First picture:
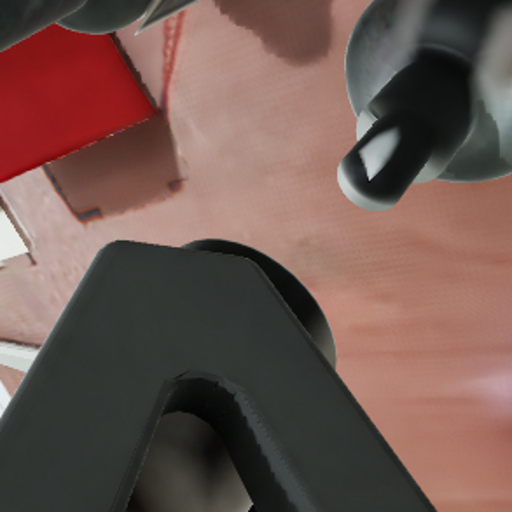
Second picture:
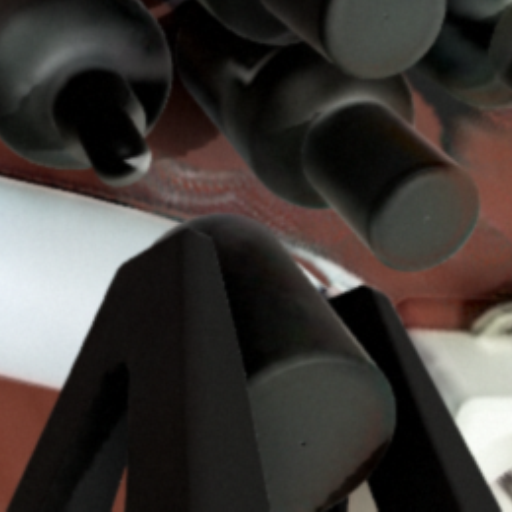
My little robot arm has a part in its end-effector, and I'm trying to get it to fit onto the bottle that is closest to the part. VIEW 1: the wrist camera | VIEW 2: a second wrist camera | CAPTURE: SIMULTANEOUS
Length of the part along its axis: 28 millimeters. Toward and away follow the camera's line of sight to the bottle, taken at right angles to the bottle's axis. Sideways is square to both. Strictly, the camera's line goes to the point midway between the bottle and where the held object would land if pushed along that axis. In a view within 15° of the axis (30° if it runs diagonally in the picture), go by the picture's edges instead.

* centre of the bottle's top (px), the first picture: [368, 181]
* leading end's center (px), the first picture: [246, 323]
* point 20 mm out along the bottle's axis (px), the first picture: [300, 266]
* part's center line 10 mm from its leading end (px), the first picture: [192, 386]
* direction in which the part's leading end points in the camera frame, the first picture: [0.53, -0.42, 0.74]
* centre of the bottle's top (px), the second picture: [122, 160]
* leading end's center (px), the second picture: [207, 285]
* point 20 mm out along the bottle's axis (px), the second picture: [159, 227]
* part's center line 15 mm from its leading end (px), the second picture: [252, 360]
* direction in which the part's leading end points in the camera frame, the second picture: [-0.28, -0.37, 0.88]
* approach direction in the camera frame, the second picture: [-0.27, -0.38, 0.88]
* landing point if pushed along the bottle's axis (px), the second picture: [136, 163]
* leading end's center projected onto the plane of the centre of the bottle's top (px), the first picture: [373, 167]
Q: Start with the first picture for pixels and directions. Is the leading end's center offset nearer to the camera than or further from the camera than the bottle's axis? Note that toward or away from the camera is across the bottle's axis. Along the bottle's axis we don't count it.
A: nearer
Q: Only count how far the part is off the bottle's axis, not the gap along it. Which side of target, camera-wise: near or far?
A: Near.
